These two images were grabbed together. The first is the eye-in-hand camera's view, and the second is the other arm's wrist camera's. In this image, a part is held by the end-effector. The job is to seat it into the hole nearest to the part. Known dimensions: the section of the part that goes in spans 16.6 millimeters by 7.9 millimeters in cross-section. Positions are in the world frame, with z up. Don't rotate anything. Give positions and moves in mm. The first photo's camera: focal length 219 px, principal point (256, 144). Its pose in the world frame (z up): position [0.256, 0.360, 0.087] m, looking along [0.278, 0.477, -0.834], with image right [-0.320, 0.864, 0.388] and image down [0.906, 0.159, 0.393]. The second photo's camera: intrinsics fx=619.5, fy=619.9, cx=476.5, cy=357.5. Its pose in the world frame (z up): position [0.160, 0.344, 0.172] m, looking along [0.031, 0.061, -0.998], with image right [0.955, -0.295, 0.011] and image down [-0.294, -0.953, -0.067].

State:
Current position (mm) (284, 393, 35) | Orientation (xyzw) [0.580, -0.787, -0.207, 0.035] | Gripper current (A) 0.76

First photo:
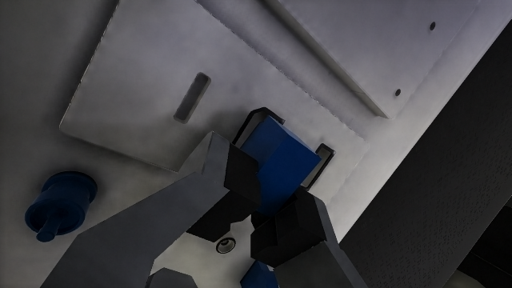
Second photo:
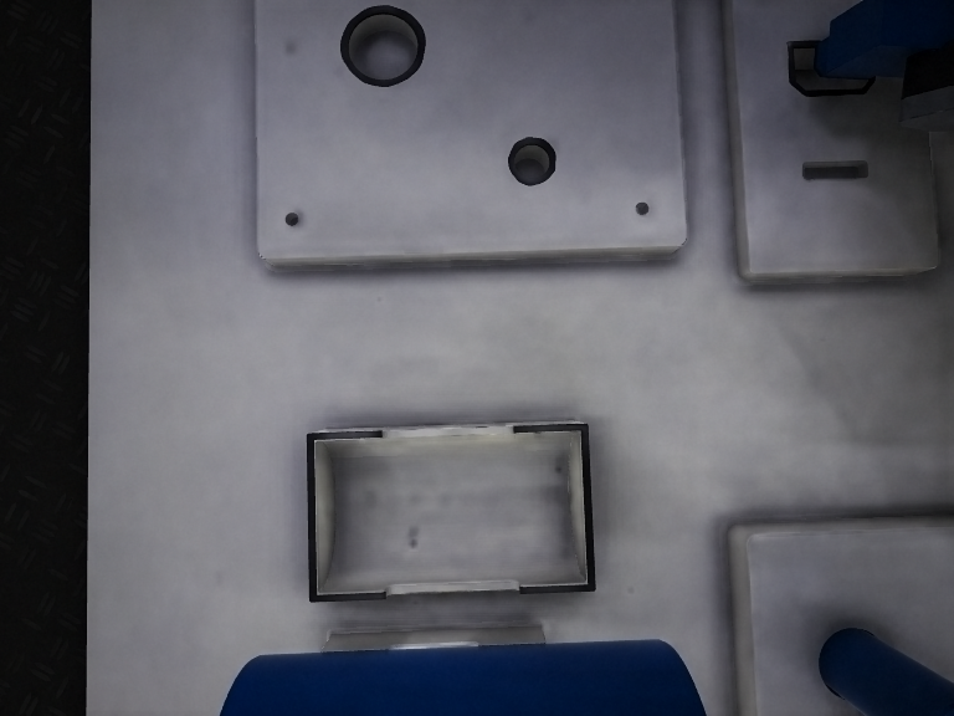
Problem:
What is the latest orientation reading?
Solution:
[0.580, -0.787, -0.207, 0.035]
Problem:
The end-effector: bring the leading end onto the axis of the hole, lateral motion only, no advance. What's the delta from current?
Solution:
(0, 1, 0)
